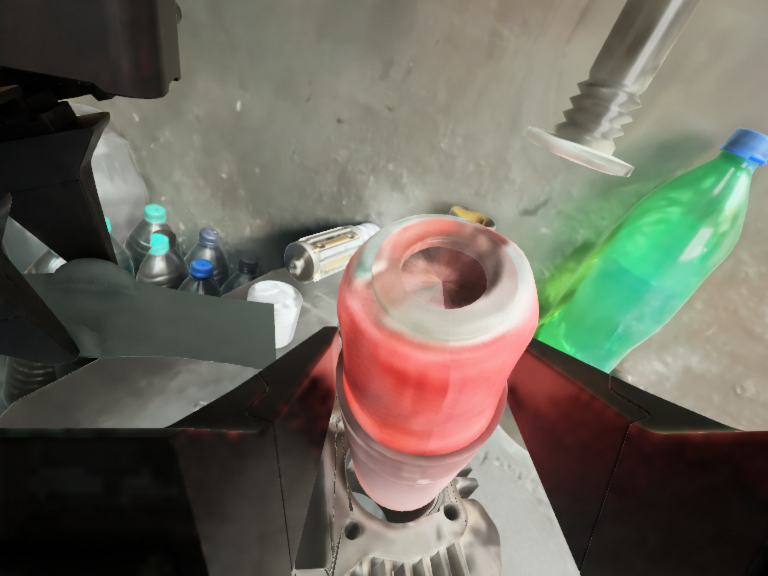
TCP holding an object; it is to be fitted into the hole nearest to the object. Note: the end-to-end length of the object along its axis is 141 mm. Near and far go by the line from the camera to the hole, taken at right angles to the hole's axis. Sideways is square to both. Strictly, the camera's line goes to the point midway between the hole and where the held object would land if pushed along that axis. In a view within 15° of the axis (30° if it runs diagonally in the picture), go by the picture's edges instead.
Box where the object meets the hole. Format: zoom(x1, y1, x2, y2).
zoom(220, 116, 680, 576)
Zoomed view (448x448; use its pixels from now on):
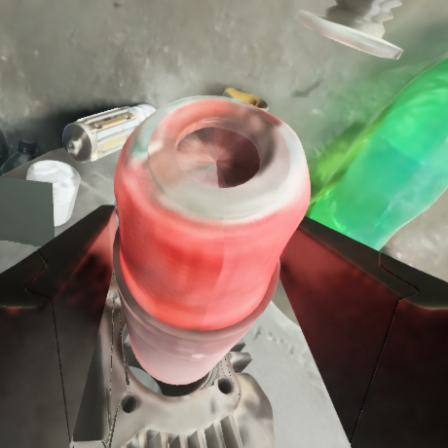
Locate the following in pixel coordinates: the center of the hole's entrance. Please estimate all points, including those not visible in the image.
(167, 345)
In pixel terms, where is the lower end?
(176, 330)
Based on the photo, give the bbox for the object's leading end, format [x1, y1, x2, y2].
[130, 284, 223, 384]
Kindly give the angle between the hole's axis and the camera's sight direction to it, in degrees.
35
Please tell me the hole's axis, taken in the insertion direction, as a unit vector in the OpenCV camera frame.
[-0.32, 0.79, 0.53]
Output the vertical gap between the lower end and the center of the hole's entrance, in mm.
13.8
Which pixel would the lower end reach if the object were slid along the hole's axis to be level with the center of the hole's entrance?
(167, 345)
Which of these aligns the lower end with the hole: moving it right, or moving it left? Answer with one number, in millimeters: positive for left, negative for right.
-0.1
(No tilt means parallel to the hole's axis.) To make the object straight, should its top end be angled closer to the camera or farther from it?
It should be angled farther from the camera.
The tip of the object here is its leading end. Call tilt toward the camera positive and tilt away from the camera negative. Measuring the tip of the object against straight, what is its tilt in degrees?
-25°
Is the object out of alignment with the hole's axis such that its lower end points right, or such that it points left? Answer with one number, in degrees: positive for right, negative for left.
4
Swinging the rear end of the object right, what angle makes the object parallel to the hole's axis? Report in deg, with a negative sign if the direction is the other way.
4
